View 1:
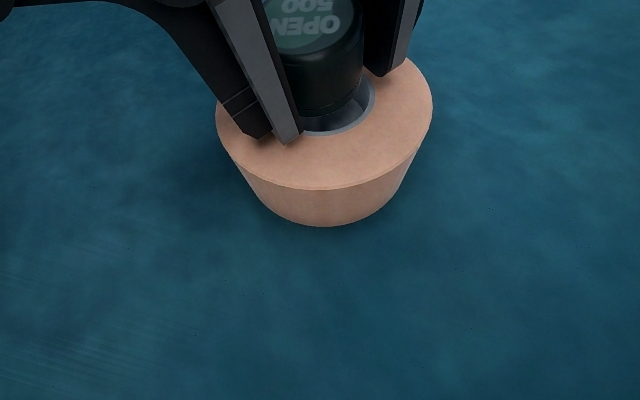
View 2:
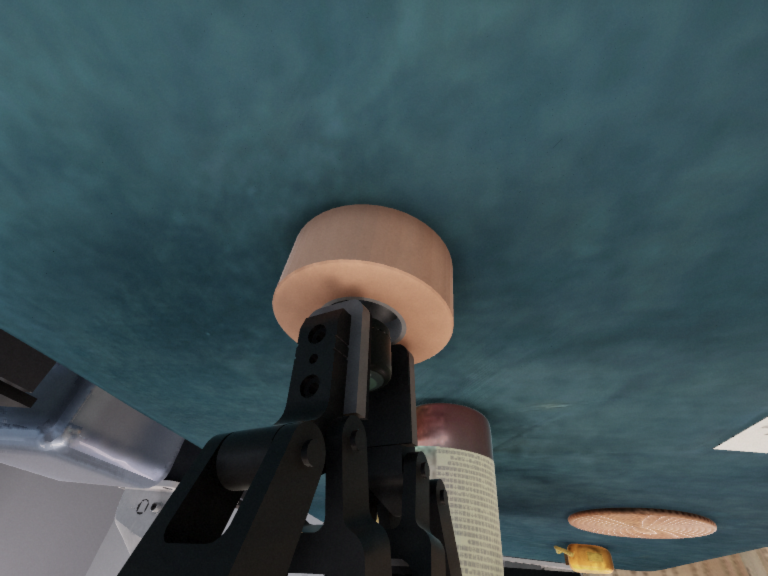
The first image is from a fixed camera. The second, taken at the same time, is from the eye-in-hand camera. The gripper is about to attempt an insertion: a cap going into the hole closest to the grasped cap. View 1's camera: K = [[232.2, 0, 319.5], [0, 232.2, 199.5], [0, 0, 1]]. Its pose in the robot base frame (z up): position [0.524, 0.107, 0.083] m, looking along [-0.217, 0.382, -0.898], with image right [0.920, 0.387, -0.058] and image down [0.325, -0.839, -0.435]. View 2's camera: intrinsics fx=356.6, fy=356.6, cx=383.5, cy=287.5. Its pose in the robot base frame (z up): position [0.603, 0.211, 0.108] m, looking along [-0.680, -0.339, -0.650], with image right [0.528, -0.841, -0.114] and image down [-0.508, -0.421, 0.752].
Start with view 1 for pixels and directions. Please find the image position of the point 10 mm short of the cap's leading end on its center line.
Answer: (309, 50)
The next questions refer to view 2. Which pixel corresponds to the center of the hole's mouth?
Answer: (361, 325)
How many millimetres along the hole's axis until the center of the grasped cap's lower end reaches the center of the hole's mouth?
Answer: 3.5 mm
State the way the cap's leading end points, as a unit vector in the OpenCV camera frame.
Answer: [-0.01, -0.80, 0.60]
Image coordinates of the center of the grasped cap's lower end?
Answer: (351, 334)
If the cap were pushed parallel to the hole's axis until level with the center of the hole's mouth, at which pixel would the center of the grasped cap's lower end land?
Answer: (353, 326)
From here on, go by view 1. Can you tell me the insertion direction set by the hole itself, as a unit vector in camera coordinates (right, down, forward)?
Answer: [0.06, 0.44, 0.90]
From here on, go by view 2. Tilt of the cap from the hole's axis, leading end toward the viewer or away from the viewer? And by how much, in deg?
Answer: 3 deg toward
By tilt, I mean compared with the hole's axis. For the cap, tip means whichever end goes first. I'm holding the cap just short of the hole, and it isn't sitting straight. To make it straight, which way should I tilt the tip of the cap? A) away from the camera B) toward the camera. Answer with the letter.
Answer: A
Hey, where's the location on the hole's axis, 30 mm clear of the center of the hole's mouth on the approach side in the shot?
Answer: (347, 399)
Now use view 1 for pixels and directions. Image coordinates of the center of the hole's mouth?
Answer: (321, 94)
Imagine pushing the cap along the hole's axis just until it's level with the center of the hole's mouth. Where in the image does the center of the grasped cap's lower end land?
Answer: (314, 88)
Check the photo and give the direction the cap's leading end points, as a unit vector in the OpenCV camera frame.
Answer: [0.11, 0.31, 0.95]
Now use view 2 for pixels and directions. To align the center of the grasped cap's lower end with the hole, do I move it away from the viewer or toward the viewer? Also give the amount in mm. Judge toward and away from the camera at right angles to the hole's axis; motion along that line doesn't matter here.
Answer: 2.1 mm toward
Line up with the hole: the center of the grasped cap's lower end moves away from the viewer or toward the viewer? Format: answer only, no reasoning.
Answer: Toward
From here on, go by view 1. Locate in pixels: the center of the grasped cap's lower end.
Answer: (314, 78)
